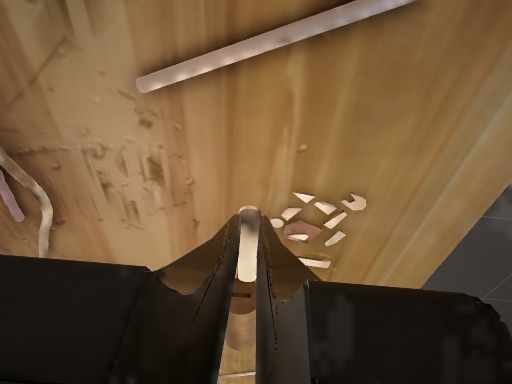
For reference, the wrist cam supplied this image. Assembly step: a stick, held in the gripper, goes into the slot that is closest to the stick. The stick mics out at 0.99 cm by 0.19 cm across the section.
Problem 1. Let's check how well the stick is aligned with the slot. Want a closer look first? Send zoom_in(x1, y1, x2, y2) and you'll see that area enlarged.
zoom_in(180, 220, 280, 320)
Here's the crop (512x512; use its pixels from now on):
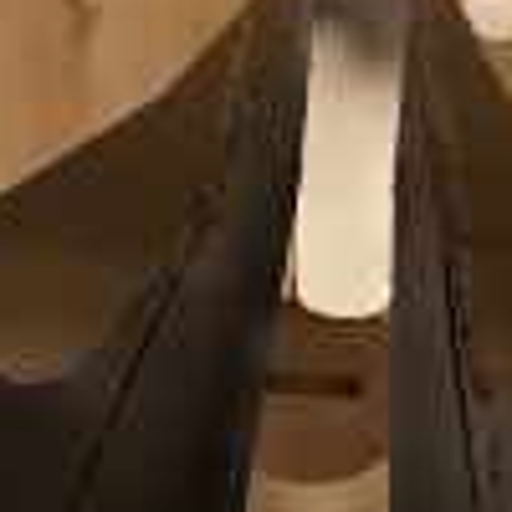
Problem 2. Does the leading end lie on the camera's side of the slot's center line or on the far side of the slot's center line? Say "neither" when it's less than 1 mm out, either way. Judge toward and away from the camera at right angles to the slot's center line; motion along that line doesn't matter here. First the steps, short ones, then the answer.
Leading end at [342, 309], slot at [314, 384]
Gap along the axis ≈ 12.8 mm
Pushed straight in, it lands at [340, 368]
Its miss has a component of 17.0 px away from the camera
Scale that way ≈ 8.28 px/mm
Offset = 17.0 / 8.28 = 2.1 mm
So: Far side
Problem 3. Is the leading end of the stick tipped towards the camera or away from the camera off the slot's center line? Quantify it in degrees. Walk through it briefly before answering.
Leading end at [342, 309]
30 mm back along its center line: [351, 146]
If it were straight, that would be at [347, 147]
The difference has a component of 1.3 px away from the camera
At about 8.8 px/mm, that's 1.3 / 8.8 = 0.1 mm
Its tail end leans asin(0.1 / 30) = 0° that way
So: 0°
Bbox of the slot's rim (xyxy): [264, 370, 362, 399]
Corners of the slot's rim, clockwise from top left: [267, 370], [362, 377], [361, 399], [264, 392]
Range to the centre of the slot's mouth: 20.1 cm
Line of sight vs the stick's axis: 30°
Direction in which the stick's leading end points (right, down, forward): [-0.05, 0.70, 0.71]
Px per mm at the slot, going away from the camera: 8.3
